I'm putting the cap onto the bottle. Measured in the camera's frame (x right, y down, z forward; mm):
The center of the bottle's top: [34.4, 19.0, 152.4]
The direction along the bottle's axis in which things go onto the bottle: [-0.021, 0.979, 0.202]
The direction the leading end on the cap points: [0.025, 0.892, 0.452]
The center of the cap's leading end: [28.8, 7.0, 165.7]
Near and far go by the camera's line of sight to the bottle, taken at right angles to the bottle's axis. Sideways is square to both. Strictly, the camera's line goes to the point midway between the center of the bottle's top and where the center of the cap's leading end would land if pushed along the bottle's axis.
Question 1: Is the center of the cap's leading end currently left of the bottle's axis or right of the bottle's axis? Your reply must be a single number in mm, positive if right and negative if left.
-8.9

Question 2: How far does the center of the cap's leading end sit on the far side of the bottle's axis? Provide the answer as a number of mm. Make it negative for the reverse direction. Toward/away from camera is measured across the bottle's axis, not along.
13.9

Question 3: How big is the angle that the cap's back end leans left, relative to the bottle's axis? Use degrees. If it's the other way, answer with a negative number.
-1

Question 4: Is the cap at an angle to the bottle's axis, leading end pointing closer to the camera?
No
